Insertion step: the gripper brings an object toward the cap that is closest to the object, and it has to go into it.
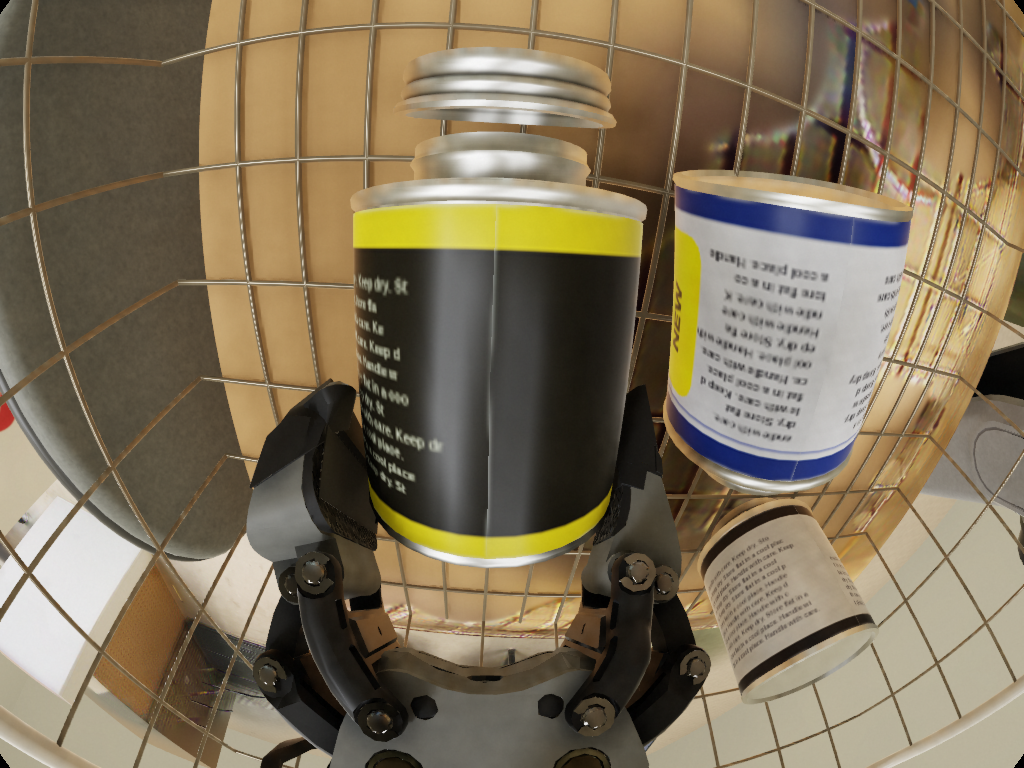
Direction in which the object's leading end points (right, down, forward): [0.04, -0.95, -0.32]
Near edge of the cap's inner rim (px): (505, 108)
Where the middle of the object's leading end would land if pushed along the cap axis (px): (503, 118)
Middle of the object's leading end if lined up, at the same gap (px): (502, 151)
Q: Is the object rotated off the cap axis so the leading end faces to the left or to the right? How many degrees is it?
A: 1° left
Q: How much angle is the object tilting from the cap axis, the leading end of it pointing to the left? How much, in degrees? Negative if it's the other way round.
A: 1
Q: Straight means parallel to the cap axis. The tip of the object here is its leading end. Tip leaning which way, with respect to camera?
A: Away from the camera.
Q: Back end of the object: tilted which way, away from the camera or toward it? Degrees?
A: Toward the camera, 12°
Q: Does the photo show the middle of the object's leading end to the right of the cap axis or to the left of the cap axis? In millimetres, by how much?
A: 0 mm
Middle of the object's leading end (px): (501, 151)
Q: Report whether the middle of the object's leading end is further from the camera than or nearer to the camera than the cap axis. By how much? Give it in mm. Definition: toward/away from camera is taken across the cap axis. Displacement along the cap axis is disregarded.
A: Unclear from this view: probably between 4 mm nearer and 9 mm further. A closer look or another angle would help.
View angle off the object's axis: 78°
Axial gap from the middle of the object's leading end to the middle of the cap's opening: 8 mm
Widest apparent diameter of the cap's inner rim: 199 px
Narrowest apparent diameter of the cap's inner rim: 15 px
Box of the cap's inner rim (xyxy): [405, 107, 603, 127]
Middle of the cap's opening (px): (504, 117)
